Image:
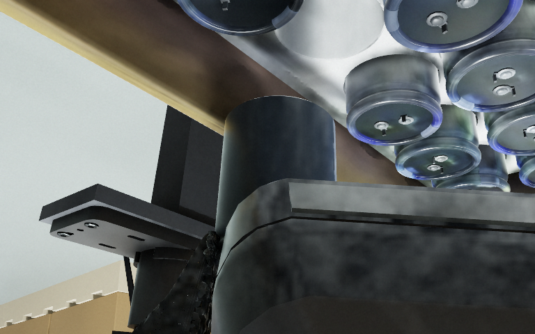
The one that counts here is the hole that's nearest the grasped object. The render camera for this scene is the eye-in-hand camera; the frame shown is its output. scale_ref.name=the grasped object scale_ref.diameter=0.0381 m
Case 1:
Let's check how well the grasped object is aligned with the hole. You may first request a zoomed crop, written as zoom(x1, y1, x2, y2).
zoom(160, 0, 460, 300)
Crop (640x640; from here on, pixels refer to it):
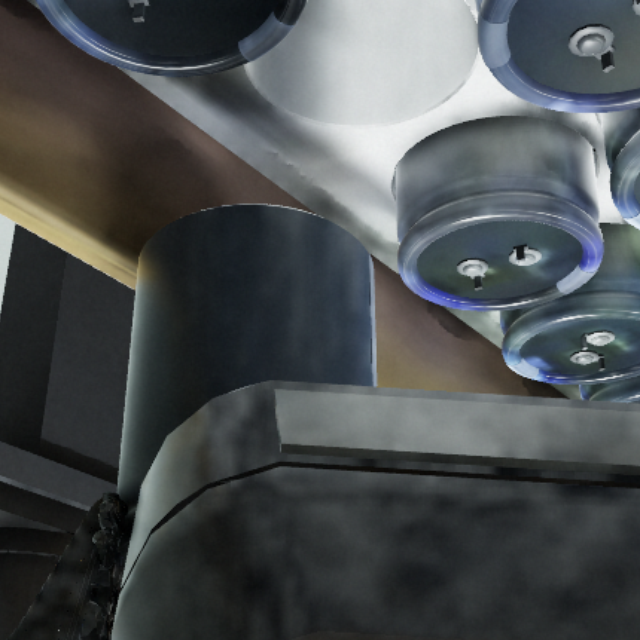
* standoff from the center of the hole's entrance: 36.7 mm
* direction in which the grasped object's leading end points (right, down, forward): [0.04, -0.89, 0.46]
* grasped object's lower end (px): [255, 267]
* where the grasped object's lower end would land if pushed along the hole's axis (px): [264, 91]
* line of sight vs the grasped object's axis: 58°
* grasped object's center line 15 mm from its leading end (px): [253, 348]
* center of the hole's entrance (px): [359, 54]
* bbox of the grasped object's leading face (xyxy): [139, 198, 373, 323]
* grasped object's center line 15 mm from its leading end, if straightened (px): [251, 349]

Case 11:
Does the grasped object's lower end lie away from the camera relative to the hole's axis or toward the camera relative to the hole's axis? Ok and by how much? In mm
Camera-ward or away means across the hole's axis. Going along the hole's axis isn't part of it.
away, 9.6 mm

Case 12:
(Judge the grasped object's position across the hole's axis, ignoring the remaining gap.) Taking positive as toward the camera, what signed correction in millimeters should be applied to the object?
+9.6 mm
